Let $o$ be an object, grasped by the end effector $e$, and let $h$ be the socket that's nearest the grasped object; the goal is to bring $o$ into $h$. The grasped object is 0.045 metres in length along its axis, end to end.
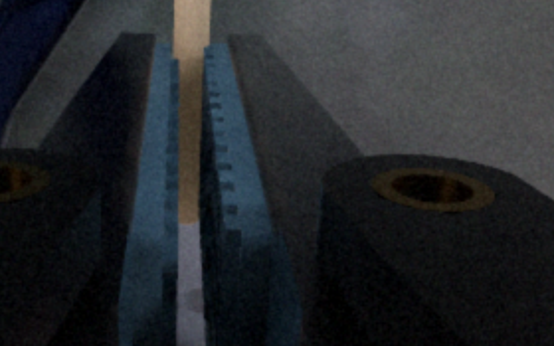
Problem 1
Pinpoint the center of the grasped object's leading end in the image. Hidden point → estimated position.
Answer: [186, 220]

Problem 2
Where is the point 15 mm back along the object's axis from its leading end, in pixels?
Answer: [189, 117]

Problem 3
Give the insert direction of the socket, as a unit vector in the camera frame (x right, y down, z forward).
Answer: [0.03, 0.86, 0.51]

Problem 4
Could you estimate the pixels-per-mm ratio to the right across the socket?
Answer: 6.8

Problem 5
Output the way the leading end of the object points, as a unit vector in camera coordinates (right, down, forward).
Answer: [0.00, 0.90, 0.44]

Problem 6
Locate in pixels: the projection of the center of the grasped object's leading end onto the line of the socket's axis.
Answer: [206, 220]

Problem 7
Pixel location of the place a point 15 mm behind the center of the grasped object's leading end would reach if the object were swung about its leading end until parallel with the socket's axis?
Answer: [186, 120]

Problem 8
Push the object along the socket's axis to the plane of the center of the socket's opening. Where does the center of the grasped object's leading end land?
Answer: [186, 300]

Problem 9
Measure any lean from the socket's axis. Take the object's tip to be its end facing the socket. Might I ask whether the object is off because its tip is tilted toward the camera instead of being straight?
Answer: Yes
